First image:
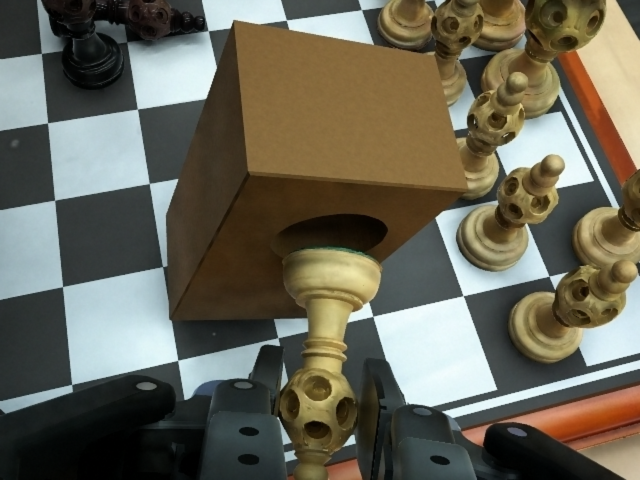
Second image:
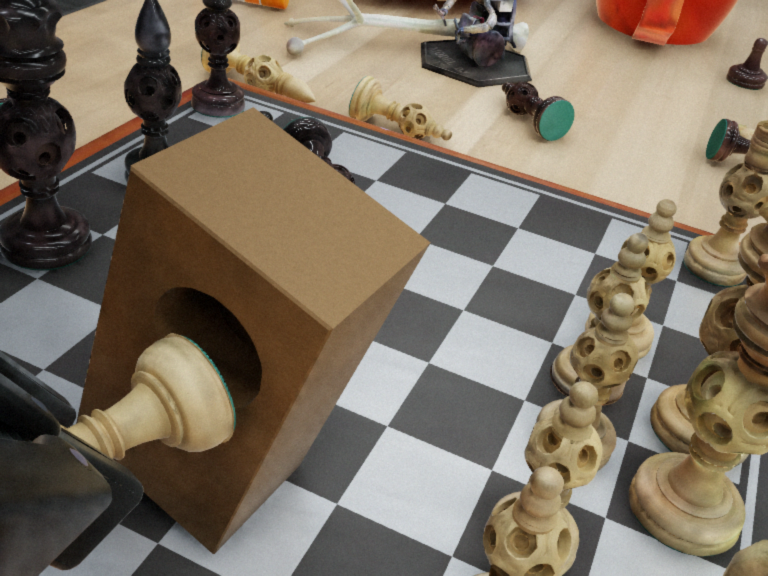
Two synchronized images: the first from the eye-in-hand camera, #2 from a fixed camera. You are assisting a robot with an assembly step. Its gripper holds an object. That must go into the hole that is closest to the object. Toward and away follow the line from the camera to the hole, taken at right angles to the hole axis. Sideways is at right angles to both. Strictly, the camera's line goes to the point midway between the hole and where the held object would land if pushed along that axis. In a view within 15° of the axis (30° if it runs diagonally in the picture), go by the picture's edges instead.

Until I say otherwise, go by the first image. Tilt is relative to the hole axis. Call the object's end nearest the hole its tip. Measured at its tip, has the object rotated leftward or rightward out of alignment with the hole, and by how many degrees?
Rightward, 13°
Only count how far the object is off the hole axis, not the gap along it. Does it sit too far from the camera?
Yes.
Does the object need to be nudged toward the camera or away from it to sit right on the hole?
Toward it
